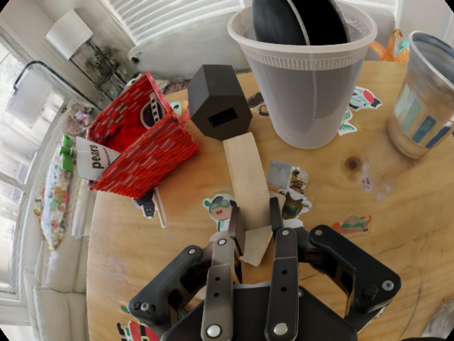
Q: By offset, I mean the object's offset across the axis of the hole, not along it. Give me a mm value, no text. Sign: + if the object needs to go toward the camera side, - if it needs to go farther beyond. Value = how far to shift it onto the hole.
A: -2.2
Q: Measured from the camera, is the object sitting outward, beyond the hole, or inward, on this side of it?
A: Inward
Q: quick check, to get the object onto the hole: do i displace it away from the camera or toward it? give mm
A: away from the camera, 2.2 mm
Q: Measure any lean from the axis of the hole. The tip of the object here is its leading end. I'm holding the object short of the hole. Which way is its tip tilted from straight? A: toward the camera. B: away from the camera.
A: A
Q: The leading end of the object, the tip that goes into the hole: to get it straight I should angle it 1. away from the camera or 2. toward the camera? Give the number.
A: 1
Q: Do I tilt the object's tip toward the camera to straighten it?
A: No.
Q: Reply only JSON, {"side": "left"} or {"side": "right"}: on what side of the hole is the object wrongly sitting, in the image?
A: {"side": "right"}
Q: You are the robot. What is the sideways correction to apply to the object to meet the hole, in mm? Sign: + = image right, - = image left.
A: -9.0 mm
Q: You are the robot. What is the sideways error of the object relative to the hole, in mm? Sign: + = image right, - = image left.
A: +9.0 mm
